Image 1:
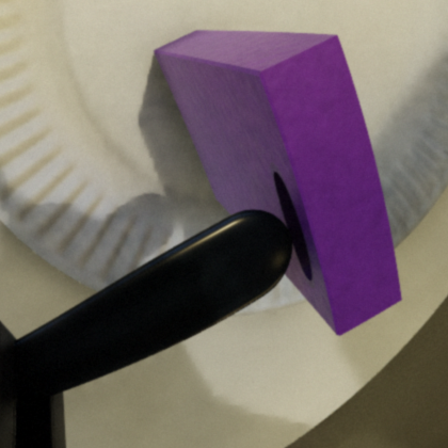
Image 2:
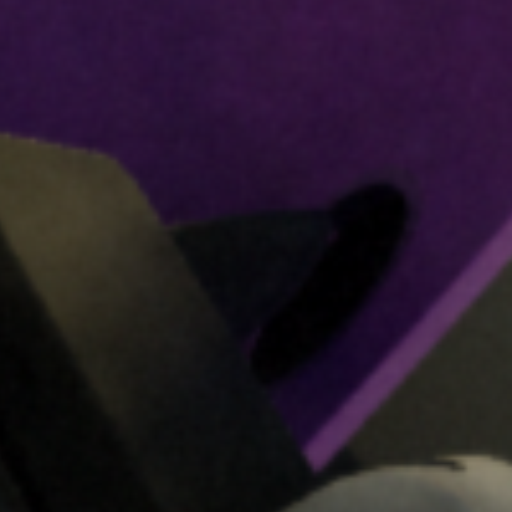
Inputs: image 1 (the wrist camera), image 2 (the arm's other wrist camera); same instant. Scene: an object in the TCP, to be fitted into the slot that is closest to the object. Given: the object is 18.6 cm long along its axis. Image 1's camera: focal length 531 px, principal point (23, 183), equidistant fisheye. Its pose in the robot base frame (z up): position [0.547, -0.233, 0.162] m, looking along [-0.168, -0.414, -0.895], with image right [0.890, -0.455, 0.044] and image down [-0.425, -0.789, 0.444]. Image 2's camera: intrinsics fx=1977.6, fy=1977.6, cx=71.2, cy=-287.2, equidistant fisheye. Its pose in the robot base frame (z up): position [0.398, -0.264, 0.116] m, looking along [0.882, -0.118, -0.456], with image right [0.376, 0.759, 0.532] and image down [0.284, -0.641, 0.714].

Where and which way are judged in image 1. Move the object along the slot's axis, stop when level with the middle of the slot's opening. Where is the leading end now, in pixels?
(292, 229)
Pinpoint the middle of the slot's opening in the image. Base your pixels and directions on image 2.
(307, 292)
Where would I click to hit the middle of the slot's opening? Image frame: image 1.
(294, 228)
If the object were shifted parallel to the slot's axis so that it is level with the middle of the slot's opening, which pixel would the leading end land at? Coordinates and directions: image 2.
(288, 288)
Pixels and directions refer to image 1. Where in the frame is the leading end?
(288, 231)
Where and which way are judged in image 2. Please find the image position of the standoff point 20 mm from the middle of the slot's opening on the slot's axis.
(242, 289)
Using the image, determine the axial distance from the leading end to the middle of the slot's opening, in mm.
1
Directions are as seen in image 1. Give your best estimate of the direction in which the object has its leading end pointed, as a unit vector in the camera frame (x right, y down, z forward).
[0.85, -0.50, -0.16]
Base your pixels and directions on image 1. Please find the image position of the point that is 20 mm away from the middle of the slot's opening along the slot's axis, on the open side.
(203, 273)
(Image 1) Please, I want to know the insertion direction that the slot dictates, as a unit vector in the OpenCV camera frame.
[0.89, -0.42, -0.17]
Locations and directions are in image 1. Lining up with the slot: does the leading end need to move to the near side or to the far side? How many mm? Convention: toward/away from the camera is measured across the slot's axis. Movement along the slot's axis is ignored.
2 mm to the near side
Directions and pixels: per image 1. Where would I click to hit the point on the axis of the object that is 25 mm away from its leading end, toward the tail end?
(180, 295)
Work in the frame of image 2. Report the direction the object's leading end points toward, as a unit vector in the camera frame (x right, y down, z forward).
[0.41, 0.21, 0.89]
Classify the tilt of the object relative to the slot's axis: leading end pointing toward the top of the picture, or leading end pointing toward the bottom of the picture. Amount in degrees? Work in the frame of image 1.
5° up
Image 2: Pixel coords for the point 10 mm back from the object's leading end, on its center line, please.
(249, 295)
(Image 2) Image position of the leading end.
(285, 287)
